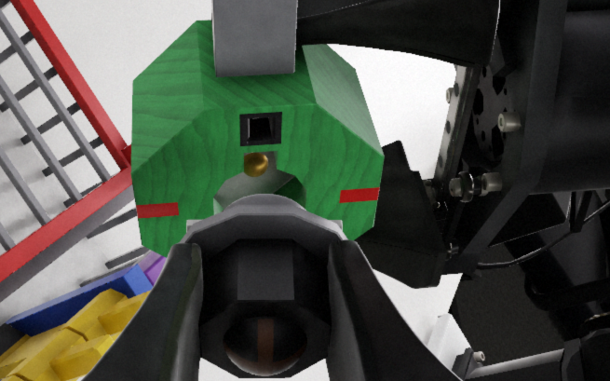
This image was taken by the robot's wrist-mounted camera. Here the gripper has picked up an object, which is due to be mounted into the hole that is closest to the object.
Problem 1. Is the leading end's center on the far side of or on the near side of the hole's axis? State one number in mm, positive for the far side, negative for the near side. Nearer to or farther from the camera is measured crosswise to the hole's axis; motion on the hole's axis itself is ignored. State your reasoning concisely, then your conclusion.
Leading end at (264, 226), hole at (260, 202)
Gap along the axis ≈ 25.8 mm
Pushed straight in, it lands at (253, 151)
Its miss has a component of 51.0 px to the near side
Scale that way ≈ 2.72 px/mm
Offset = 51.0 / 2.72 = 18.8 mm
Answer: -18.8

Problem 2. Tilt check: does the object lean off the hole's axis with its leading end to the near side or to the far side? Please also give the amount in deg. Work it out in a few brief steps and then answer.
Leading end at (264, 226)
30 mm back along its center line: (265, 334)
If it were straight, that would be at (281, 335)
The difference has a component of 3.5 px to the near side
At about 2.83 px/mm, that's 3.5 / 2.83 = 1.2 mm
Its rear end leans asin(1.2 / 30) = 2° that way, so its leading end points to the far side
Answer: Far side, 2°

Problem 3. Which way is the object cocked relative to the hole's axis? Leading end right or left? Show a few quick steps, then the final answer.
Leading end at (264, 226)
30 mm back along its center line: (265, 334)
If it were straight, that would be at (281, 335)
The difference has a component of 15.6 px left
At about 4.97 px/mm, that's 15.6 / 4.97 = 3.1 mm
Its rear end leans asin(3.1 / 30) = 6° that way, so its leading end points right
Answer: Right

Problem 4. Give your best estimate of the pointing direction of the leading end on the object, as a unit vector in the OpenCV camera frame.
[-0.04, -0.67, 0.74]

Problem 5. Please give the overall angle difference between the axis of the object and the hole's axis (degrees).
6°
